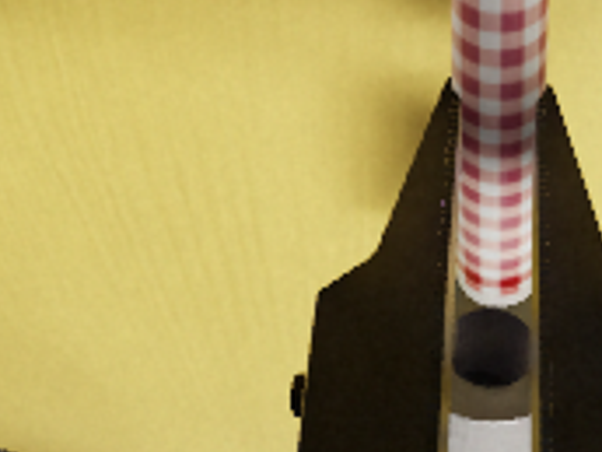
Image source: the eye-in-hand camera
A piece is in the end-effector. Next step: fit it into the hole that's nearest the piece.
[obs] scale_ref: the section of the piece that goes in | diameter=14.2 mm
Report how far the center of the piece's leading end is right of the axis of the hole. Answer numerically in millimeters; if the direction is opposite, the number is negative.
-0.6

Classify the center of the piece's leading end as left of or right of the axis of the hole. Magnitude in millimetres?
Left, 0.6 mm

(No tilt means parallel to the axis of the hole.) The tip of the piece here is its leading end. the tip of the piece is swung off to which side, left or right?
right

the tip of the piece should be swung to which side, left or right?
left

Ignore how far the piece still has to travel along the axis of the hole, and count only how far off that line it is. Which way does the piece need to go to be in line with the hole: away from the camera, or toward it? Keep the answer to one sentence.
It needs to go toward the camera.

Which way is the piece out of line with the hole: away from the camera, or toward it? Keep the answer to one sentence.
It is out of line away from the camera.

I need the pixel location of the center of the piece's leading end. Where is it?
[498, 275]

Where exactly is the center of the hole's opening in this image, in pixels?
[490, 347]

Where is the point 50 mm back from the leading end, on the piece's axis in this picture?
[499, 80]

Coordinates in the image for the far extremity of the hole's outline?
[496, 309]

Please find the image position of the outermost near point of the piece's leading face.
[492, 310]

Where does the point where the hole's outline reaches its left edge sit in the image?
[444, 339]

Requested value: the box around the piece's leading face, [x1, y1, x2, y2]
[457, 243, 539, 310]

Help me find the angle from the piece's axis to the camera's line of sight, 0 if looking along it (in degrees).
30°

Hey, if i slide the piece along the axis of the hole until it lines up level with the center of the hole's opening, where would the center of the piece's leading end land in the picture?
[489, 333]

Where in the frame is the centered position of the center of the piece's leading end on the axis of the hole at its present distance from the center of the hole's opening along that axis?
[499, 290]
